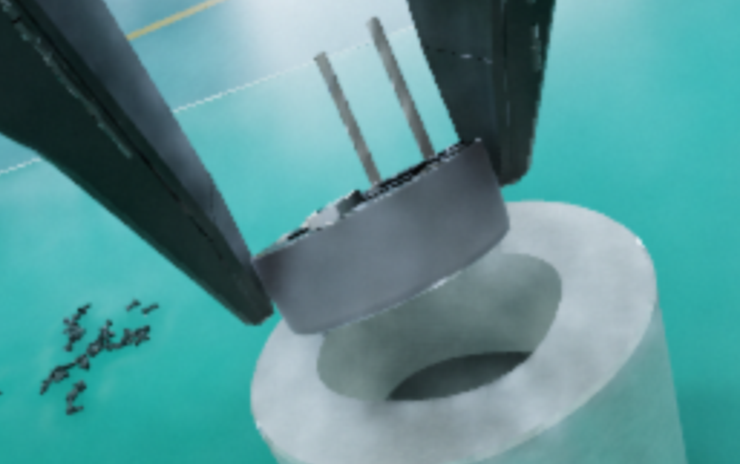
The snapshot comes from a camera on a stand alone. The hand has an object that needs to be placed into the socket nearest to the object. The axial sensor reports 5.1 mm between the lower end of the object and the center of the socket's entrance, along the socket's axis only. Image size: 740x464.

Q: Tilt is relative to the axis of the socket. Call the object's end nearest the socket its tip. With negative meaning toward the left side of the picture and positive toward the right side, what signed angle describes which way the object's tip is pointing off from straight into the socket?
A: +3.0°

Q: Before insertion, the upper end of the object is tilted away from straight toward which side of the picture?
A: Left

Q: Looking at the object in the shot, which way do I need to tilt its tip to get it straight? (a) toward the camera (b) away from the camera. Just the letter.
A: b

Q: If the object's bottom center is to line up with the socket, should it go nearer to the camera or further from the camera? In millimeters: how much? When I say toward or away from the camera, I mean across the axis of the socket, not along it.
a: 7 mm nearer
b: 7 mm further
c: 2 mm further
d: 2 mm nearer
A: d

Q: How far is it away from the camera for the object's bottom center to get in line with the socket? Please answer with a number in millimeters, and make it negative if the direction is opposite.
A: -2

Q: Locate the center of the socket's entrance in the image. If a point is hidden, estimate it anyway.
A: x=433, y=323

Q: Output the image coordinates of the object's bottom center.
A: x=399, y=284

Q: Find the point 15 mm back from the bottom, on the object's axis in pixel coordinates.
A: x=342, y=159

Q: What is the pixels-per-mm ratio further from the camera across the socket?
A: 4.9

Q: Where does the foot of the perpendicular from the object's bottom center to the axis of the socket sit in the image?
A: x=419, y=288

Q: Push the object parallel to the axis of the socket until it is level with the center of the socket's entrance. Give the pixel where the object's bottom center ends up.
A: x=413, y=319
